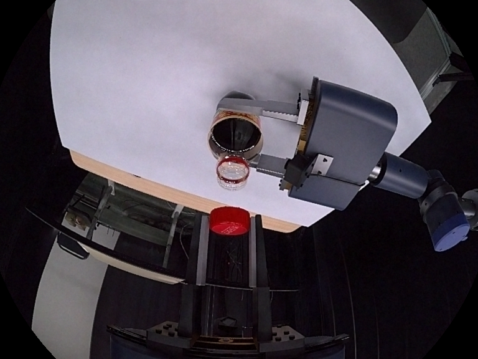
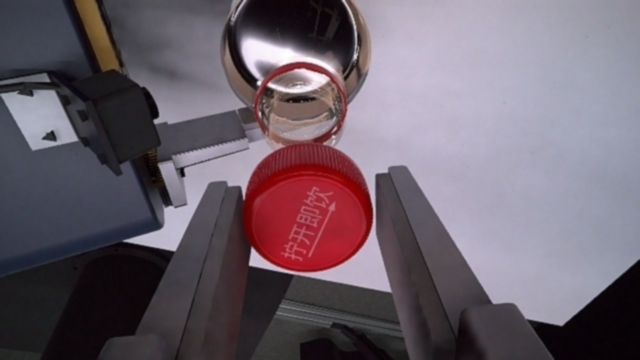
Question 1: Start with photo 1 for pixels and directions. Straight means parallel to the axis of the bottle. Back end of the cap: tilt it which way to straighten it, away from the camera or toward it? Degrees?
Toward the camera, 8°
